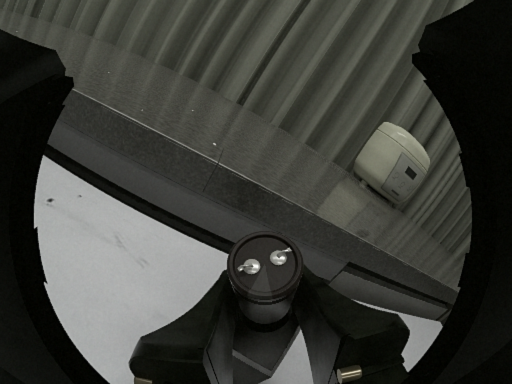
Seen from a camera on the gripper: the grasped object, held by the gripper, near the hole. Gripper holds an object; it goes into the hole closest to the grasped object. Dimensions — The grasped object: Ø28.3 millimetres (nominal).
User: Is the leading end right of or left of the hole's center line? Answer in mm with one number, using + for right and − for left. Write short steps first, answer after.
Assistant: Leading end at (265, 299), hole at (264, 307)
Gap along the axis ≈ 2.5 mm
Pushed straight in, it lands at (265, 301)
Its miss has a component of 0.6 px right
Scale that way ≈ 1.82 px/mm
Offset = 0.6 / 1.82 = 0.3 mm
Final answer: 0.3
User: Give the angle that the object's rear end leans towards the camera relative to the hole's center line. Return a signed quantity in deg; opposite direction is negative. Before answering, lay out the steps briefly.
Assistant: If it were straight, the object would be seen about 25° from end-on
It's seen about 16° from end-on
Its rear end leans 25 - 16 = 9° closer to the camera, so its leading end points farther from the camera
Final answer: 9
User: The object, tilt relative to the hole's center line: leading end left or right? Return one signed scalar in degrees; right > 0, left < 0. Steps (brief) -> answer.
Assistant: Leading end at (265, 299)
50 mm back along its center line: (265, 260)
If it were straight, that would be at (261, 243)
The difference has a component of 2.6 px right
At about 2.71 px/mm, that's 2.6 / 2.71 = 1.0 mm
Its rear end leans asin(1.0 / 50) = 1° that way, so its leading end points left
Final answer: -1
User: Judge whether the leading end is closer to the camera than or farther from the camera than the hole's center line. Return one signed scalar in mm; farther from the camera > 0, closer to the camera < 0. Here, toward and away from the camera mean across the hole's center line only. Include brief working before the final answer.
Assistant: Leading end at (265, 299), hole at (264, 307)
Gap along the axis ≈ 2.5 mm
Pushed straight in, it lands at (265, 301)
Its miss has a component of 6.4 px farther from the camera
Scale that way ≈ 1.61 px/mm
Offset = 6.4 / 1.61 = 4.0 mm
Final answer: 4.0
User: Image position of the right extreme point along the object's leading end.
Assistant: (290, 297)
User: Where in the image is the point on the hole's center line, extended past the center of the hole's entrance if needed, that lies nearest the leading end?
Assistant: (264, 306)
